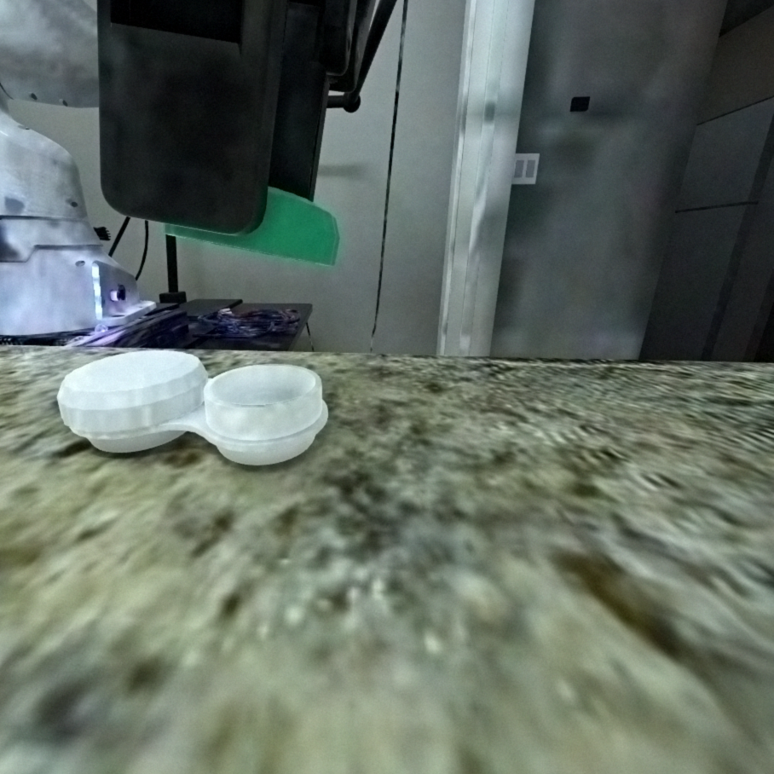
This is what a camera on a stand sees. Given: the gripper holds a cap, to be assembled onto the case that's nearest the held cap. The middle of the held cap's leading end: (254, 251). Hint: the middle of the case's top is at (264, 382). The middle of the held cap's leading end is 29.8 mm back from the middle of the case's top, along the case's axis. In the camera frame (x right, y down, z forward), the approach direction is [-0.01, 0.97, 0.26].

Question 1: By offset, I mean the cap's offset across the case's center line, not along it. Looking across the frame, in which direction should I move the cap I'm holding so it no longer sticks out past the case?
To the right.

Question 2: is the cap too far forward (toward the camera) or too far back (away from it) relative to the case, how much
too far forward, 7 mm

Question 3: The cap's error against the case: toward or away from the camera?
Toward

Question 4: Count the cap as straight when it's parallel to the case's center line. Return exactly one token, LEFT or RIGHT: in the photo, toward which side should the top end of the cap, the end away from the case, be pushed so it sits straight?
LEFT

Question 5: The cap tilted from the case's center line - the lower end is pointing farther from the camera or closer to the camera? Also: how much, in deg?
1° closer

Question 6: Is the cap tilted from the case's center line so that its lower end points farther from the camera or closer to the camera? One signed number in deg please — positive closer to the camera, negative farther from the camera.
1

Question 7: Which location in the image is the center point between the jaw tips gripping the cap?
(234, 237)

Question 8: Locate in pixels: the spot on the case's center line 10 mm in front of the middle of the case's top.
(262, 341)

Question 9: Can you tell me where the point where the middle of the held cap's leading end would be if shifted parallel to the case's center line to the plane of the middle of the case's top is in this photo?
(262, 393)
